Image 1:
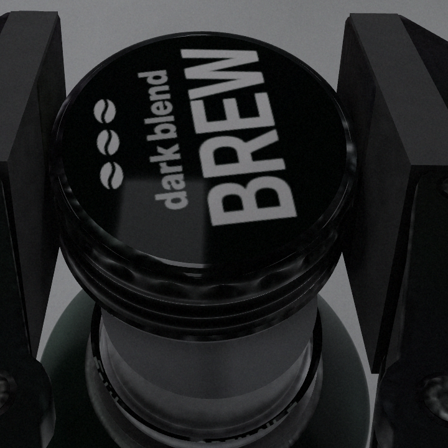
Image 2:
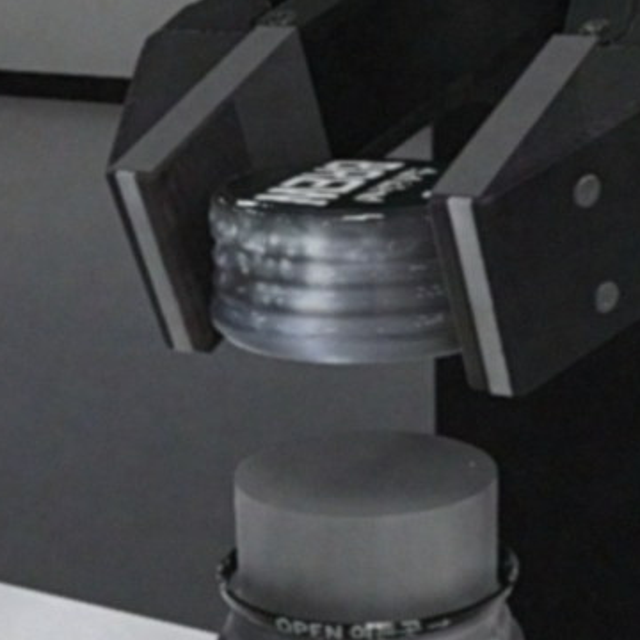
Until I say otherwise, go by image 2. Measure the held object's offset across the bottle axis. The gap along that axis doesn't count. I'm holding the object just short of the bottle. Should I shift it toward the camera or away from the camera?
I should shift it away from the camera.
